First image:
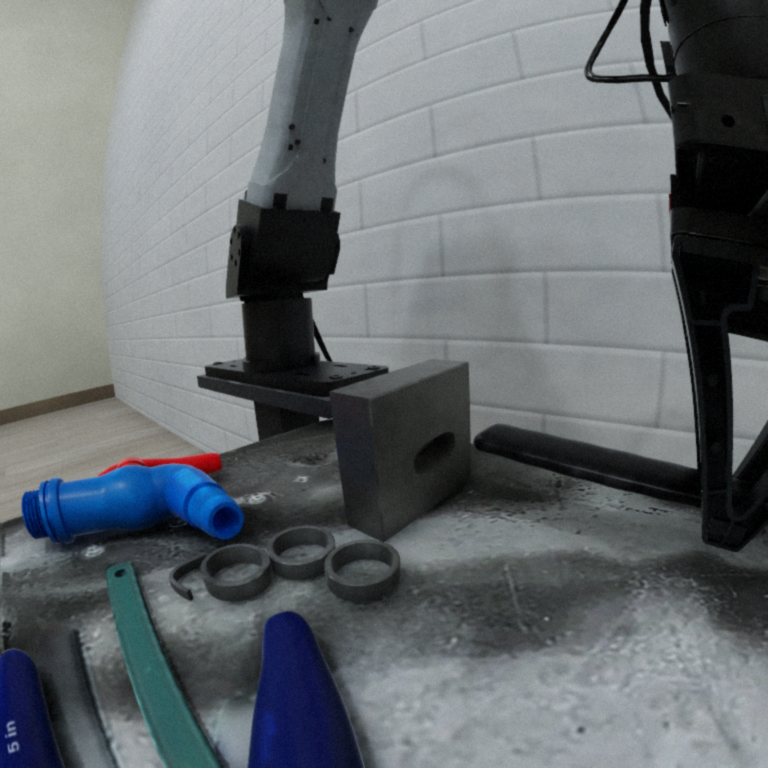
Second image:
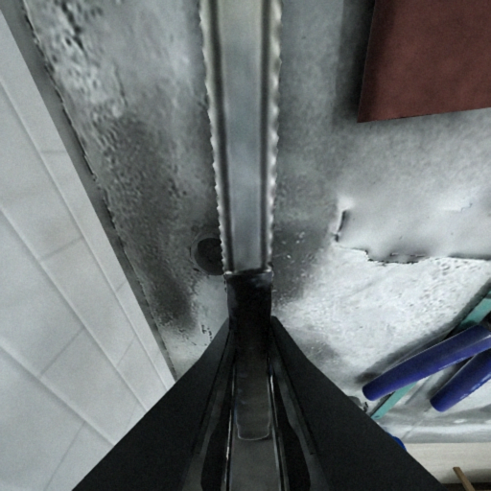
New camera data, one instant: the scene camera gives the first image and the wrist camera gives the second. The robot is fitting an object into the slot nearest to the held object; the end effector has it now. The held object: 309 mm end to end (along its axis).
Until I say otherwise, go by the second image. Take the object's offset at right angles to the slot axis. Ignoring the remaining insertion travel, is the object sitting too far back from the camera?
No.
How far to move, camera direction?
8 mm away from the camera.
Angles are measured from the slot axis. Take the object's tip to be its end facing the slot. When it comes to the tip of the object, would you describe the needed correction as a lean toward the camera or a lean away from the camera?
Away
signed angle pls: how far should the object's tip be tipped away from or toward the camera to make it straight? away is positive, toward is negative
+4°
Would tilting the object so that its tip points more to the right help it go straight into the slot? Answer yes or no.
no
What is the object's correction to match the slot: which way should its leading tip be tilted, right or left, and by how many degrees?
Left, 2 degrees
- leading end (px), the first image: [483, 434]
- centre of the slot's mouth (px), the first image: [435, 452]
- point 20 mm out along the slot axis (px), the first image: [483, 463]
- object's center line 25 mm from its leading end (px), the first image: [548, 450]
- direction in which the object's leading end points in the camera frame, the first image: [-0.75, -0.17, 0.64]
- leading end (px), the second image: [253, 435]
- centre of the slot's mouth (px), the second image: [264, 429]
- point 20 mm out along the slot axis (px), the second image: [265, 417]
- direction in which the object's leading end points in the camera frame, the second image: [0.03, 0.91, 0.41]
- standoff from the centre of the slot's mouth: 15 mm
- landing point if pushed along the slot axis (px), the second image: [253, 443]
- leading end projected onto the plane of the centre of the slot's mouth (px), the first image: [448, 427]
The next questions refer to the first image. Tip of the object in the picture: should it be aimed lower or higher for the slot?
lower
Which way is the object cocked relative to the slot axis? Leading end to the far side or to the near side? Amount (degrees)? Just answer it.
near side, 3 deg
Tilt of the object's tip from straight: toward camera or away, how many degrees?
Toward, 3°
